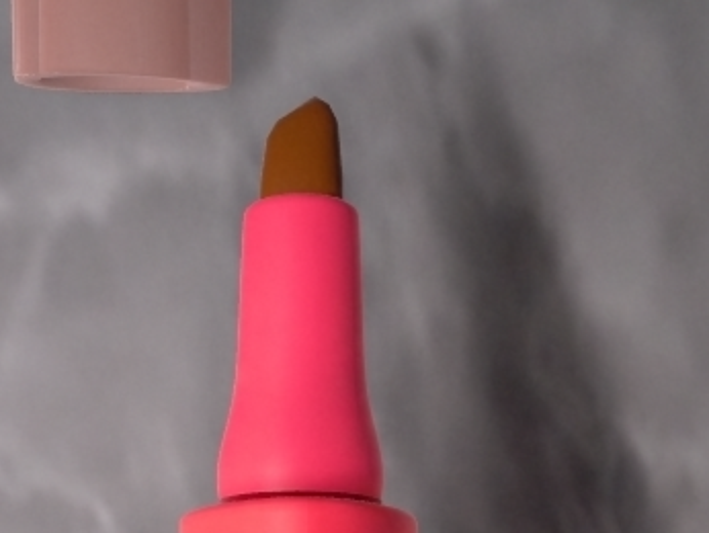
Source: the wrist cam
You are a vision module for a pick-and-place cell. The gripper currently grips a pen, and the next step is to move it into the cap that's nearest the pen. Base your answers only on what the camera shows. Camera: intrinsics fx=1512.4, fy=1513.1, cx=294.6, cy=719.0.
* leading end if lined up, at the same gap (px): (116, 109)
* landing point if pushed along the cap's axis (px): (309, 68)

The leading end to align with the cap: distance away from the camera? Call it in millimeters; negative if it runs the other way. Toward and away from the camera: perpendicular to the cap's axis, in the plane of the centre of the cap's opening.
14.3
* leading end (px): (309, 97)
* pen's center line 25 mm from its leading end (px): (307, 492)
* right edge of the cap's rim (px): (191, 85)
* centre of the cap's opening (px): (115, 83)
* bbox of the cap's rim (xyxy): [41, 76, 189, 90]

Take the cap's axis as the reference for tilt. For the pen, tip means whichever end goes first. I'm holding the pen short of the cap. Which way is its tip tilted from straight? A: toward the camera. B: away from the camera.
B

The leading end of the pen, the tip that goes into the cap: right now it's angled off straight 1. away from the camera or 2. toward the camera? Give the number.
1
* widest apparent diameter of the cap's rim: 149 px
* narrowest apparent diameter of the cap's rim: 13 px
